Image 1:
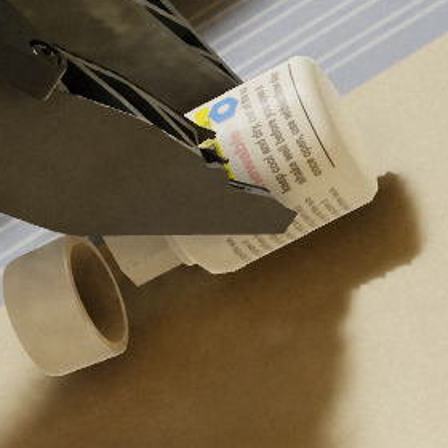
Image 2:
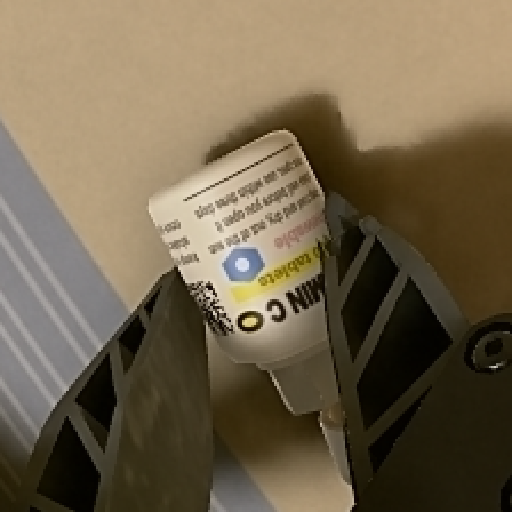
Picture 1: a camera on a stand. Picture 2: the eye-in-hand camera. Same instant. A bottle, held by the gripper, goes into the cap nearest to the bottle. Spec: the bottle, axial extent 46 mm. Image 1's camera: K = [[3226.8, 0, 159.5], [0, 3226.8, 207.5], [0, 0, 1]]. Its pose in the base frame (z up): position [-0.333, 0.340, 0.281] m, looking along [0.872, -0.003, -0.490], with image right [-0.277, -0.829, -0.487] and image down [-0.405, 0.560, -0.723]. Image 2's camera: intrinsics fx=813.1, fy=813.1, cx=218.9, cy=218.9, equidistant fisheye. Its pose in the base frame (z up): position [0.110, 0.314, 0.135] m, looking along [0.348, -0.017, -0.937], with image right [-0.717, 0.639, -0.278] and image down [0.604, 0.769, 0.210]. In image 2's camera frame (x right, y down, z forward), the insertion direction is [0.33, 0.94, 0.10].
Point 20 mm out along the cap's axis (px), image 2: [345, 300]
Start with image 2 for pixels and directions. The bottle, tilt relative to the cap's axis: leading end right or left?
Right
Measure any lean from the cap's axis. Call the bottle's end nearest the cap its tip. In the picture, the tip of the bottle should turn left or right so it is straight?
left
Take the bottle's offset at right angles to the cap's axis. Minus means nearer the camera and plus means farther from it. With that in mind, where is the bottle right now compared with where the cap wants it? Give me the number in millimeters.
-2.3 mm
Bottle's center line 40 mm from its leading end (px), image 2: [230, 190]
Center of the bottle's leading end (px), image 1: [116, 240]
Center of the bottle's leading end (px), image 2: [330, 388]
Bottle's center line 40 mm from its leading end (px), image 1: [315, 137]
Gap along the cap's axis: 5.7 mm
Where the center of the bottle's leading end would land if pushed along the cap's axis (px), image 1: [88, 252]
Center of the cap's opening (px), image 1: [97, 292]
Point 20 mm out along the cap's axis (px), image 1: [197, 250]
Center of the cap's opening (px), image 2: [377, 398]
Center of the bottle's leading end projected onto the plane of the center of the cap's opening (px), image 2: [340, 416]
